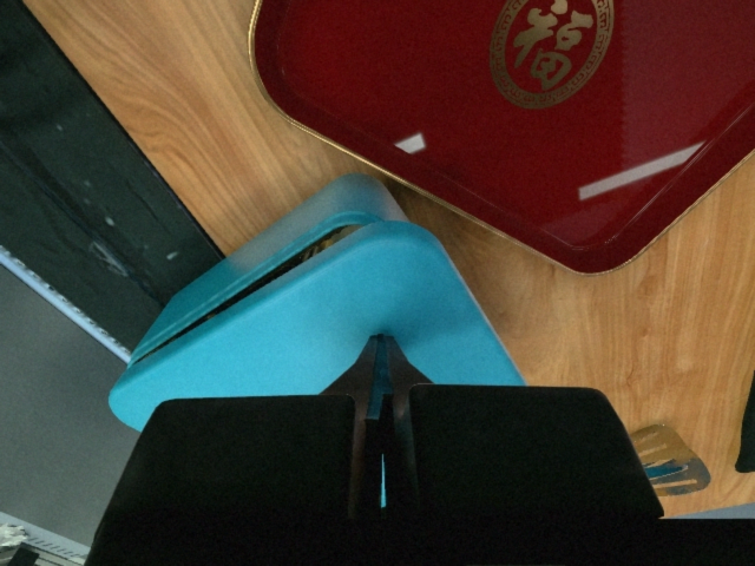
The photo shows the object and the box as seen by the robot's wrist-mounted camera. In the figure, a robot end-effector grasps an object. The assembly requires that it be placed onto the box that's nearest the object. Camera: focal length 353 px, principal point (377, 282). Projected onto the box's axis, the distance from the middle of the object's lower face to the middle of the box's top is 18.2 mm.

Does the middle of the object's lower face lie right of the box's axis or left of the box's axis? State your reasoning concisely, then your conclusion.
Leading end at (351, 410), box at (332, 393)
Gap along the axis ≈ 18.2 mm
Pushed straight on, it lands at (352, 384)
Its miss has a component of 19.7 px right
Scale that way ≈ 1.62 px/mm
Offset = 19.7 / 1.62 = 12.2 mm
=> right

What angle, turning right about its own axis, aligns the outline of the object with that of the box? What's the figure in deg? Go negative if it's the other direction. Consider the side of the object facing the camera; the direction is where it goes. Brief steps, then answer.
Across its leading end, its midline runs from (234, 459) to (504, 346)
Matched to the box, that would run from (238, 461) to (502, 342)
So it's rolled about 2° right
=> -2

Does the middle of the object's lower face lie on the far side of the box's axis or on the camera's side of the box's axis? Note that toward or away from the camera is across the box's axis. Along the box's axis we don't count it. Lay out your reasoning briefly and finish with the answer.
Leading end at (351, 410), box at (332, 393)
Gap along the axis ≈ 18.2 mm
Pushed straight on, it lands at (352, 384)
Its miss has a component of 9.5 px towards the camera
Scale that way ≈ 1.02 px/mm
Offset = 9.5 / 1.02 = 9.3 mm
=> camera's side

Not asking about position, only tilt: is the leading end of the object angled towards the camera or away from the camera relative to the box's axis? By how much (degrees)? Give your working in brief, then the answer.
Leading end at (351, 410)
10 mm back along its center line: (350, 426)
If it were straight, that would be at (350, 426)
The difference has a component of 0.1 px away from the camera
At about 1.05 px/mm, that's 0.1 / 1.05 = 0.1 mm
Its tail end leans asin(0.1 / 10) = 1° that way, so its leading end points towards the camera
=> towards, 1°
